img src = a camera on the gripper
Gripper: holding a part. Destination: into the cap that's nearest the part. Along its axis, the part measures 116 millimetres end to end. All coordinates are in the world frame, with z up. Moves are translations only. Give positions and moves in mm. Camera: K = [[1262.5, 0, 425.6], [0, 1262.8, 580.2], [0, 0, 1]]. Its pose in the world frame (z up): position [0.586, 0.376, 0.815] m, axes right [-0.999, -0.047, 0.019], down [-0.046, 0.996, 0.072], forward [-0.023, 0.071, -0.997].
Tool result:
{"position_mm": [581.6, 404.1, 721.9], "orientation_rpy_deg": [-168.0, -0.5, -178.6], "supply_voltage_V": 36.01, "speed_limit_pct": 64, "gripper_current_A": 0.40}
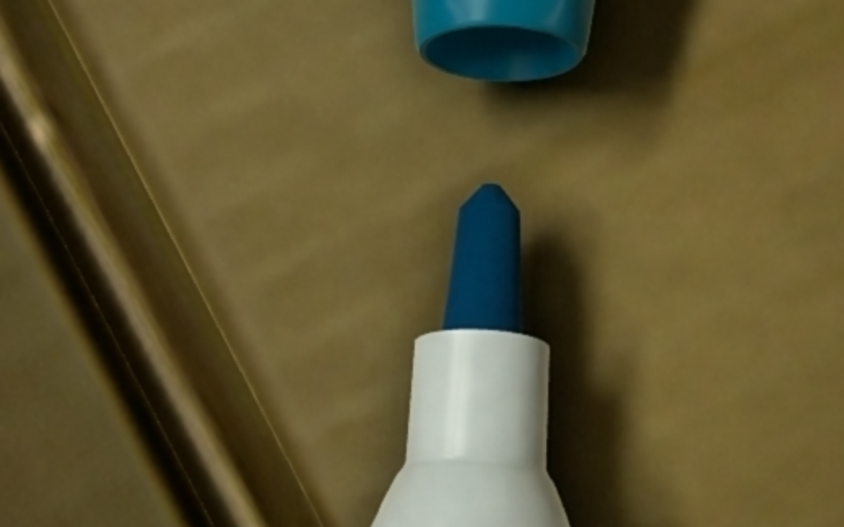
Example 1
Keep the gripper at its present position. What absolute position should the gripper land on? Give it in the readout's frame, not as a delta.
[581.6, 404.1, 721.9]
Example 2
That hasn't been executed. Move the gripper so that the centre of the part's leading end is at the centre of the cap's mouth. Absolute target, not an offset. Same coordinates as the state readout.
[581.5, 395.2, 724.2]
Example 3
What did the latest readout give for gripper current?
0.40 A
